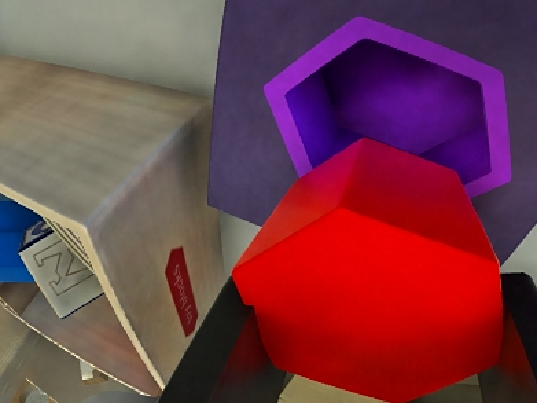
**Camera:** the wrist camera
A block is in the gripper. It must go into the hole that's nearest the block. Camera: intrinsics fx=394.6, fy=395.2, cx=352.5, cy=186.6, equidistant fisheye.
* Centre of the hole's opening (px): [390, 132]
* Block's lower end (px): [383, 212]
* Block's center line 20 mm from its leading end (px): [380, 256]
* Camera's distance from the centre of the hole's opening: 8.3 cm
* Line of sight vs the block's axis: 23.1°
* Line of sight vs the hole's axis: 30.4°
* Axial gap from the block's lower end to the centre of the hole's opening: 5.4 mm
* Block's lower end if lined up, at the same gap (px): [386, 145]
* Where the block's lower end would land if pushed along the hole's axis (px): [386, 197]
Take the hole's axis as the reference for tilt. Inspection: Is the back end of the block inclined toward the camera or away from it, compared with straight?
The back end is inclined 19.1° toward the camera.
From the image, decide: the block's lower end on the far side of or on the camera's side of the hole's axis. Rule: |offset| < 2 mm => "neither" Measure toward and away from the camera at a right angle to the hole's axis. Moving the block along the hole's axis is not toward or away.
Far side
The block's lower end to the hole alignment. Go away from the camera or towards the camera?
Towards
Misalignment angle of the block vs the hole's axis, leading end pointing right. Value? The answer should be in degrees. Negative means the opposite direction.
-3.1
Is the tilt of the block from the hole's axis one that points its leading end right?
No
